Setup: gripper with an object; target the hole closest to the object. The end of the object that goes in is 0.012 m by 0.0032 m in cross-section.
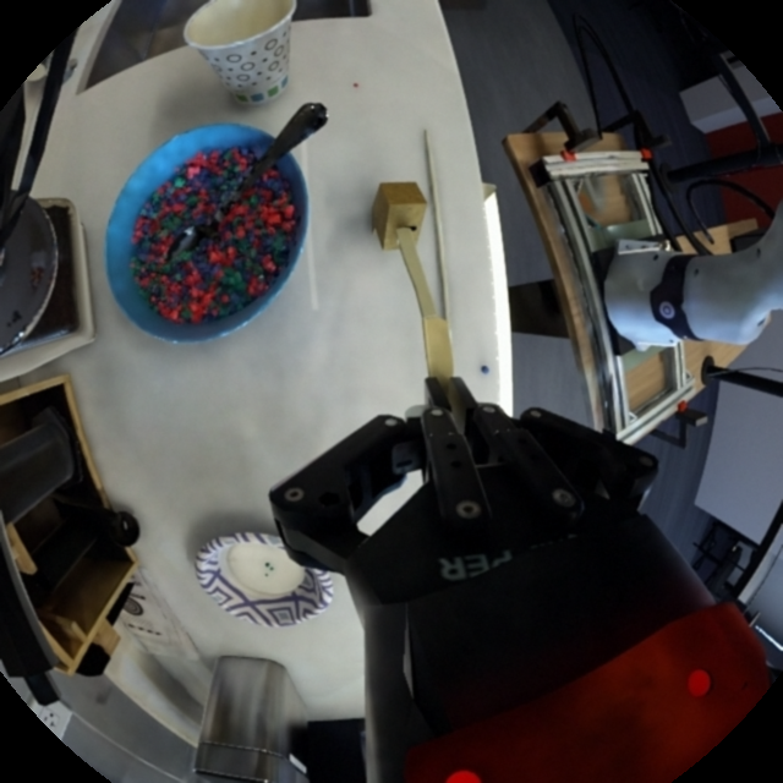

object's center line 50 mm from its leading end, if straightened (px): x=422, y=278
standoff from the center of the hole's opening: 2.1 mm
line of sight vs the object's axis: 41°
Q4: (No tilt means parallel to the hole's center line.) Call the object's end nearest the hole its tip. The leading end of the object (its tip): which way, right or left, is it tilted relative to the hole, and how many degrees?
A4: Right, 5°
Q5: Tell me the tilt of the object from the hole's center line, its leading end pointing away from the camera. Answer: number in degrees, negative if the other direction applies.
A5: +5
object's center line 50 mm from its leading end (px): x=414, y=277
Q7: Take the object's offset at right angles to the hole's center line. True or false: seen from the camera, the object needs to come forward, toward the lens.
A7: False
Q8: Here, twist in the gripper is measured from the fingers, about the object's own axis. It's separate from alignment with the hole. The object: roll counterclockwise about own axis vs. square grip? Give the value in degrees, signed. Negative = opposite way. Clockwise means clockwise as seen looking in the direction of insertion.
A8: +1
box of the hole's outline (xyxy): [398, 226, 416, 231]
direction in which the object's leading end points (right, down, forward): [-0.13, -0.92, 0.37]
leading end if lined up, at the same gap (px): x=408, y=230
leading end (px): x=402, y=228
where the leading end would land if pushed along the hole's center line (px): x=401, y=226
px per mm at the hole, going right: 1.3
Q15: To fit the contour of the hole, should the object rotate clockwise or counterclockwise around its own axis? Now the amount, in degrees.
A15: clockwise, 6°
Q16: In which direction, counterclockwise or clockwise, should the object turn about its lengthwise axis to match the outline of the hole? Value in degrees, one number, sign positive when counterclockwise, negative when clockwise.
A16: -6
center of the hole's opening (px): x=407, y=229
